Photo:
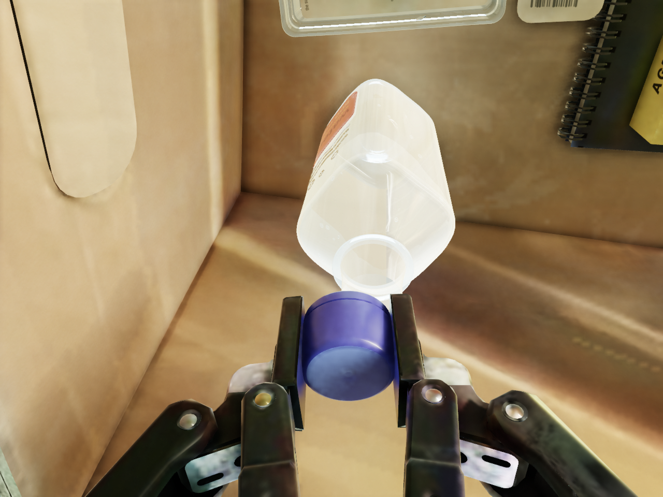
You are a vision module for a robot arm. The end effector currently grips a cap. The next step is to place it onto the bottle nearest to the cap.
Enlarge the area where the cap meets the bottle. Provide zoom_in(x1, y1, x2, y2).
zoom_in(300, 220, 500, 420)
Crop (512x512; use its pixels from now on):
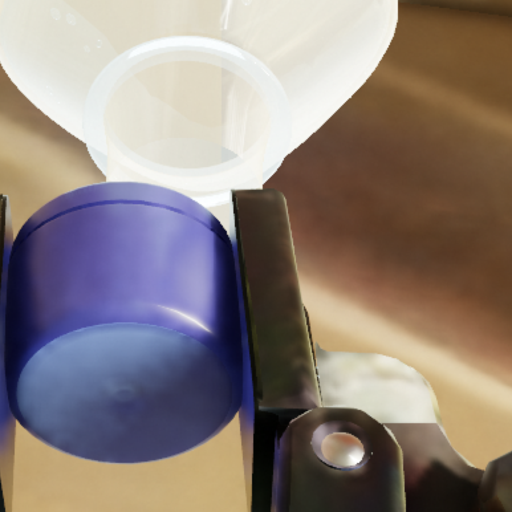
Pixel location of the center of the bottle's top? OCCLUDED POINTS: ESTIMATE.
(183, 200)
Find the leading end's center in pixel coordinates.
(122, 261)
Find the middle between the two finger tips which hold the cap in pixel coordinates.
(122, 243)
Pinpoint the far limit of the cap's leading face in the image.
(118, 337)
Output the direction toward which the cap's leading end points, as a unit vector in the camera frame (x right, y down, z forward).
[0.01, -0.60, 0.80]
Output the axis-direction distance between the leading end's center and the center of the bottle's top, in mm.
22.6 mm
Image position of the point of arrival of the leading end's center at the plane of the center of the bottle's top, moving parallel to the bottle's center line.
(132, 155)
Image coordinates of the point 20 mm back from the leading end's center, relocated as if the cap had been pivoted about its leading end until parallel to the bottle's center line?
(110, 377)
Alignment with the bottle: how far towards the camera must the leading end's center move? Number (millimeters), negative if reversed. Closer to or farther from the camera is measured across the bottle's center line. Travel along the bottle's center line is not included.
-7.6
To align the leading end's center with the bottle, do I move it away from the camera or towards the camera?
away
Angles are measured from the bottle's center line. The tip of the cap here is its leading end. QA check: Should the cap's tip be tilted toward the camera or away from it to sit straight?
The tip should be tilted 3° away from the camera.
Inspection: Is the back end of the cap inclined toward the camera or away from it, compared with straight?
The back end is inclined 3° away from the camera.
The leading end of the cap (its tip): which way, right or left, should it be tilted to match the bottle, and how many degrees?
Right, 5°
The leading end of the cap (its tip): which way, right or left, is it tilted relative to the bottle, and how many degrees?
Left, 5°
